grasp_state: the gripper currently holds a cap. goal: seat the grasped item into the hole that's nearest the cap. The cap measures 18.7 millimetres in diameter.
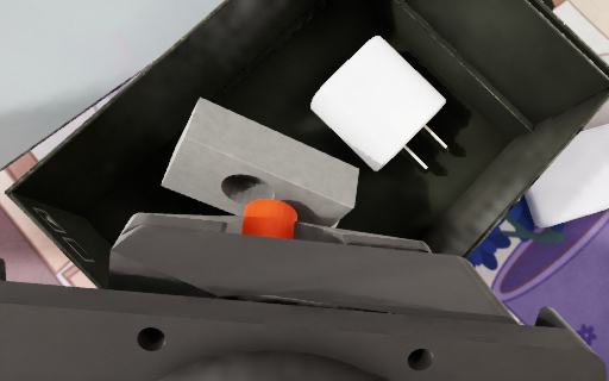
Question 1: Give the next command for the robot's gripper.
Swing the cap's back end 3.2° left, pivoting on its leading end. Shift the cap 9.8 mm left and 2.0 mm to the near side. Then slide it straight in.
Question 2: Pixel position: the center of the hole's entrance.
[247, 191]
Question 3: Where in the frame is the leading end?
[270, 214]
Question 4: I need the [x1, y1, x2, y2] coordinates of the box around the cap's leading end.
[244, 199, 297, 228]
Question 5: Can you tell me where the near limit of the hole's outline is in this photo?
[251, 175]
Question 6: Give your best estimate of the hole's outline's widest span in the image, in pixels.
55 px
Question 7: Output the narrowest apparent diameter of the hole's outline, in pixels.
30 px
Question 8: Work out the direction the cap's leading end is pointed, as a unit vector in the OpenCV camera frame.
[0.10, -0.81, 0.57]
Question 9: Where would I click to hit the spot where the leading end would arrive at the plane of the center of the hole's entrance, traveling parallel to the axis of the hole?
[274, 200]
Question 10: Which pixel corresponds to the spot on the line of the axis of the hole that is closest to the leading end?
[244, 204]
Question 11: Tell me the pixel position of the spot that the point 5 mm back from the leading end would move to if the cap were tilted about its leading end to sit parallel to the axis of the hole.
[268, 226]
